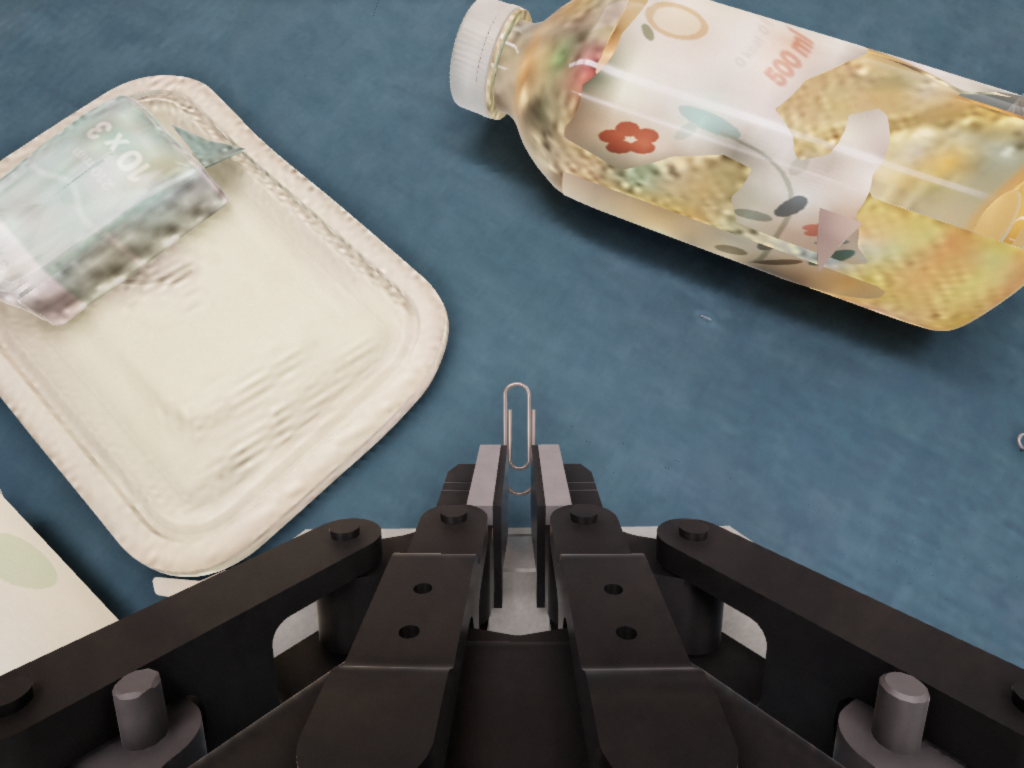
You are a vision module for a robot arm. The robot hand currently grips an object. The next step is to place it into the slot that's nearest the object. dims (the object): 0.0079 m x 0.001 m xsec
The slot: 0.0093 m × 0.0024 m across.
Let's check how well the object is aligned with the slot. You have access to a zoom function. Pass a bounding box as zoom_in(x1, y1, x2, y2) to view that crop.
zoom_in(380, 380, 610, 610)
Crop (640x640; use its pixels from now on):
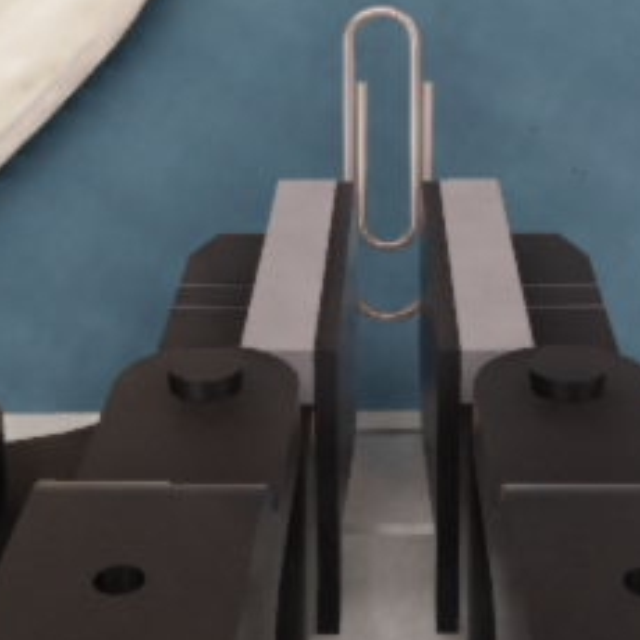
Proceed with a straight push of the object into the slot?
No. Tilt the object's back end 7° away from the camera, pivoting on its leading end. Move the object 1.7 mm left and 1.6 mm towards the camera. Then guide it straight in.
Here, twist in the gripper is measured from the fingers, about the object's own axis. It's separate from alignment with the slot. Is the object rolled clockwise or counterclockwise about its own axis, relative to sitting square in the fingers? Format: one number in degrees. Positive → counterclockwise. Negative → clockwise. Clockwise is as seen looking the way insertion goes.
0
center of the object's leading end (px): (388, 321)
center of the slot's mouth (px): (370, 432)
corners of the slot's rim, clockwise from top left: (318, 429), (422, 428), (423, 435), (317, 436)
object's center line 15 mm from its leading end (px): (387, 157)
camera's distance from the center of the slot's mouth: 16.2 cm
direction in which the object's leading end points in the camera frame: [0.01, 0.99, 0.14]
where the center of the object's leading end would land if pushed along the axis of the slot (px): (389, 427)
